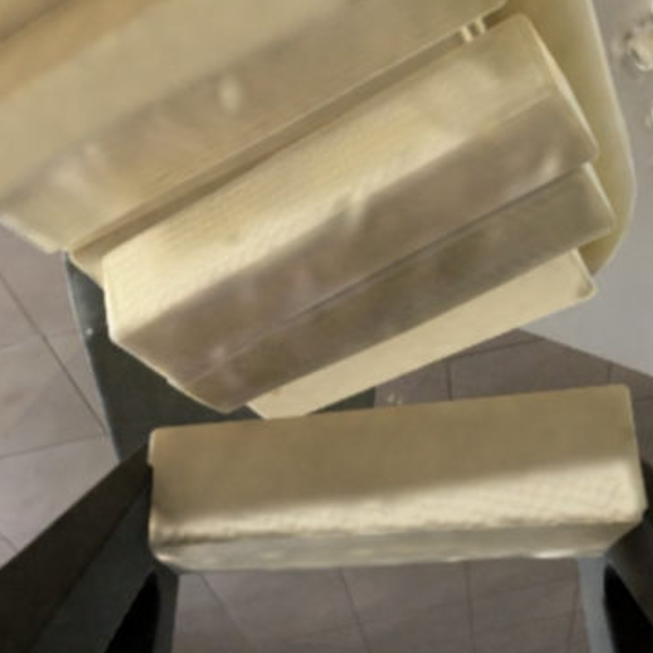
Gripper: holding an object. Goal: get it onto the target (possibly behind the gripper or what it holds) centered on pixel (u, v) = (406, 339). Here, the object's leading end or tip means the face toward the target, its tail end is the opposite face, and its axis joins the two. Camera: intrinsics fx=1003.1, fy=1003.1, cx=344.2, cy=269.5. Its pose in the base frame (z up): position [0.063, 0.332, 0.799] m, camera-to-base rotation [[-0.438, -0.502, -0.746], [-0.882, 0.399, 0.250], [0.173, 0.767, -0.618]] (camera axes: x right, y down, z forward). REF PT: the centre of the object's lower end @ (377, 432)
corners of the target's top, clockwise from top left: (216, 383), (564, 231), (598, 296), (275, 430)
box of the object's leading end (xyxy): [157, 385, 626, 470]
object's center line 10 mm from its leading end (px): (379, 526)
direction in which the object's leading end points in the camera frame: [-0.01, -0.89, 0.46]
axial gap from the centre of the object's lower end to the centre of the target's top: 19 mm
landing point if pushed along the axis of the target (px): (346, 295)
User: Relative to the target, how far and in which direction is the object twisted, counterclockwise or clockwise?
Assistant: It's twisted 11° clockwise.
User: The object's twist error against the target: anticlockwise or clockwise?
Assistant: The twist error is clockwise.
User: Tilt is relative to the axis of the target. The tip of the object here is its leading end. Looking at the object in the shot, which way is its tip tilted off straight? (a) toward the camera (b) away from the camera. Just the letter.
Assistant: a
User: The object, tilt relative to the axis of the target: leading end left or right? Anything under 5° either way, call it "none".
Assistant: right
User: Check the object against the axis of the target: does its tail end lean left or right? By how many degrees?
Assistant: left, 11°
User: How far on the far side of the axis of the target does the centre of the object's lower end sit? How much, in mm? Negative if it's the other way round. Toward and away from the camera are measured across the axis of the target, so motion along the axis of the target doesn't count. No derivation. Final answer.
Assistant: -12
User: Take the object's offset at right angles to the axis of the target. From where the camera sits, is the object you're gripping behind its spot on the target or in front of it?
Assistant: In front
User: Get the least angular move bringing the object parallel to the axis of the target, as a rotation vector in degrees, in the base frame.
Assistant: [13, 6, 0]
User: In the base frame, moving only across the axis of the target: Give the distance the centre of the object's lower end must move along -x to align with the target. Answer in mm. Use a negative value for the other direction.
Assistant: 14
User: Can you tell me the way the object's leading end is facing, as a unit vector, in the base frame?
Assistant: [0.11, -0.23, -0.97]
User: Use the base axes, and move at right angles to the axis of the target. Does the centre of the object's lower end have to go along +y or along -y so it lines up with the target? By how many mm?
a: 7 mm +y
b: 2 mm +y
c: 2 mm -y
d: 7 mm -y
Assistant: c
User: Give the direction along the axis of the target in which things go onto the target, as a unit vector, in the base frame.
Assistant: [0.00, 0.00, -1.00]
